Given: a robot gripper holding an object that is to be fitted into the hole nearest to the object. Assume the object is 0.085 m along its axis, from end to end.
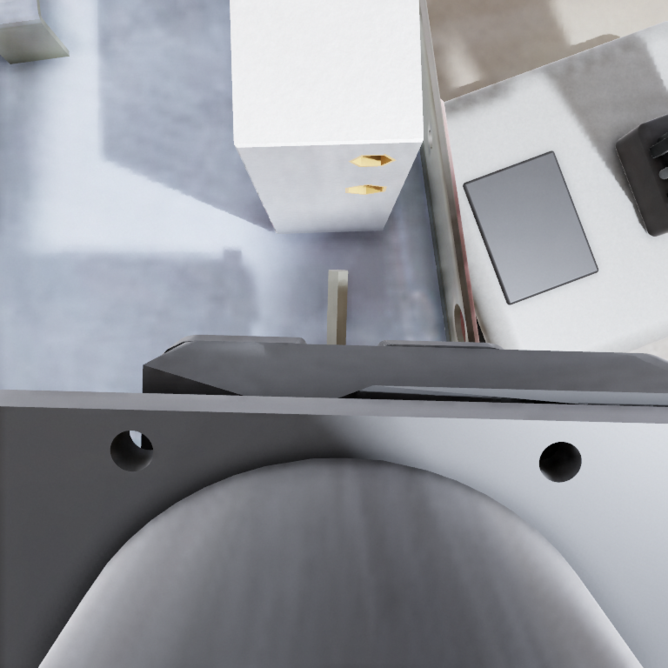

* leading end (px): (338, 270)
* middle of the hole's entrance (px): (365, 189)
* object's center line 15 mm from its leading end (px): (335, 331)
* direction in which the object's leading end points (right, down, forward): [0.04, -0.98, -0.19]
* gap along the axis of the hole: 19.6 mm
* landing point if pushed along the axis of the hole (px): (335, 188)
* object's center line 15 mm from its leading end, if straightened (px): (340, 332)
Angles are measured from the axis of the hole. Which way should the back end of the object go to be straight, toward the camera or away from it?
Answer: Toward the camera, by 12°.
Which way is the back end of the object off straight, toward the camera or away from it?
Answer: Away from the camera, by 12°.
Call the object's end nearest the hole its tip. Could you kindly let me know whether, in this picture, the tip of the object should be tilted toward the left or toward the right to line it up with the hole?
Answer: The tip should be tilted toward the left.
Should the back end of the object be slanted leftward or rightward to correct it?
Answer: It should be slanted rightward.
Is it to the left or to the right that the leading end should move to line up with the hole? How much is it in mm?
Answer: right, 7.3 mm
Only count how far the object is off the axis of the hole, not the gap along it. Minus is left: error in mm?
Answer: -7.3 mm
